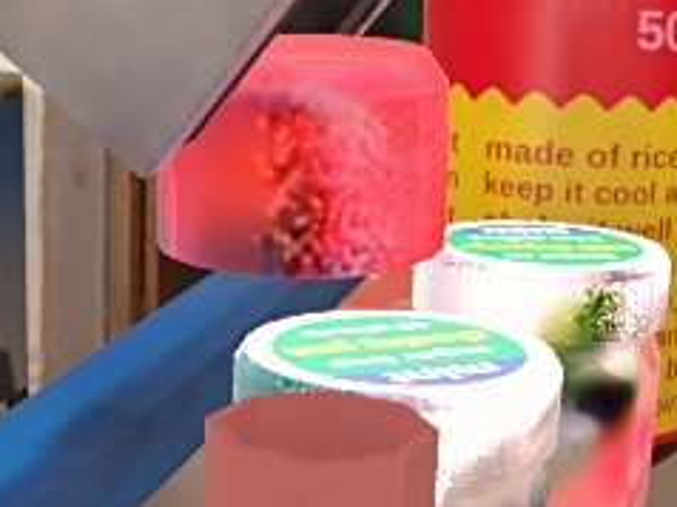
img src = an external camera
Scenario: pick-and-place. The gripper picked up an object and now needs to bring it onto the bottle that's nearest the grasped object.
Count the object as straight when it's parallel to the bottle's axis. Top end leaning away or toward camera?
toward
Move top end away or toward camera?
away
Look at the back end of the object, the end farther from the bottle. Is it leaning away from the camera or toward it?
Toward it
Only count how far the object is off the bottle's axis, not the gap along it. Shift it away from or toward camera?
Toward
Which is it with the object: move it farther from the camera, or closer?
Move it closer to the camera, 4.0 mm.
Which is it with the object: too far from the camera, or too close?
Too far from the camera, 4.0 mm.
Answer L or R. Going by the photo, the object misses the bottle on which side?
L
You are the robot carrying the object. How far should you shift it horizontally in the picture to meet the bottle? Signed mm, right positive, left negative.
+2.6 mm
